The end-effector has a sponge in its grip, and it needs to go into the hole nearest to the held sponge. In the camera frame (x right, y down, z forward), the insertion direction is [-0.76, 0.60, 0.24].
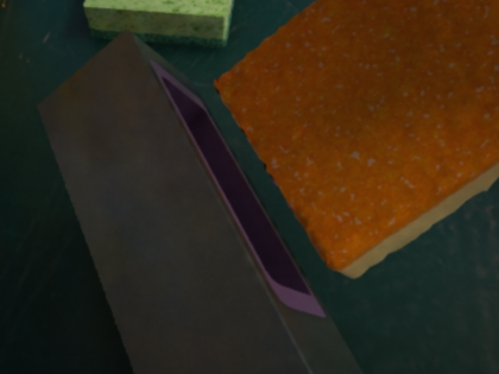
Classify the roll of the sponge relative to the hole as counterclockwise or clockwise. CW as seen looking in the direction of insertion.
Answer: Counterclockwise

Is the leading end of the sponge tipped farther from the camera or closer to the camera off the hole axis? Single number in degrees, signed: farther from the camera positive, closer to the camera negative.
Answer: -1
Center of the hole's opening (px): (231, 179)
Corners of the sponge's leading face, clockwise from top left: (209, 83), (239, 108), (351, 283), (326, 270)
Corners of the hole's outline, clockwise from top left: (158, 73), (203, 108), (313, 298), (271, 280)
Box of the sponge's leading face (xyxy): [209, 83, 351, 283]
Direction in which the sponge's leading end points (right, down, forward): [-0.77, 0.60, 0.23]
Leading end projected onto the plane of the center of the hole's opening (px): (248, 198)
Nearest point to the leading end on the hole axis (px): (260, 158)
